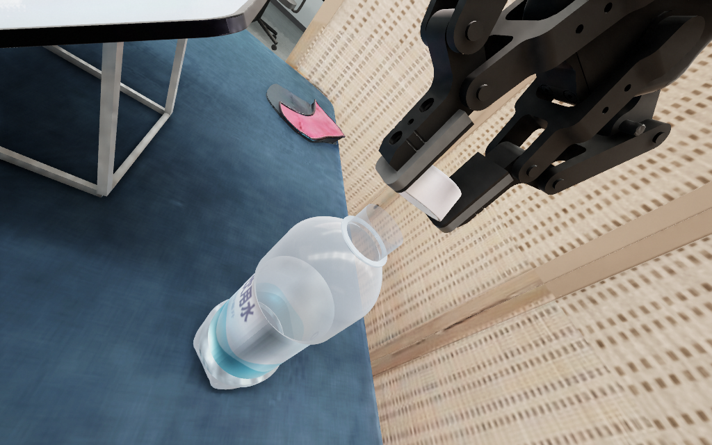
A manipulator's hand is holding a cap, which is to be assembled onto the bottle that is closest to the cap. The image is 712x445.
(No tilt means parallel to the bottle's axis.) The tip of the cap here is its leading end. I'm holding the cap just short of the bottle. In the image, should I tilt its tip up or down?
Up

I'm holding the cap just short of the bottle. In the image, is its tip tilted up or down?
Down

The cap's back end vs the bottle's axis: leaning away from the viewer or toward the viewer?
away

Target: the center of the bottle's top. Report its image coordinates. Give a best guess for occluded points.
(365, 239)

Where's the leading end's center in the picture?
(413, 201)

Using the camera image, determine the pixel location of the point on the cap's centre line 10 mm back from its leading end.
(426, 183)

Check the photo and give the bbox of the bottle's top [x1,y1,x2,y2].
[342, 215, 387, 266]

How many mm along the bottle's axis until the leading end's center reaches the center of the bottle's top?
31.6 mm

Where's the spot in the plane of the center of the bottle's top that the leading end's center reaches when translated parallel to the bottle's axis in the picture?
(365, 240)

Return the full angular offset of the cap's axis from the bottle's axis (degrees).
25
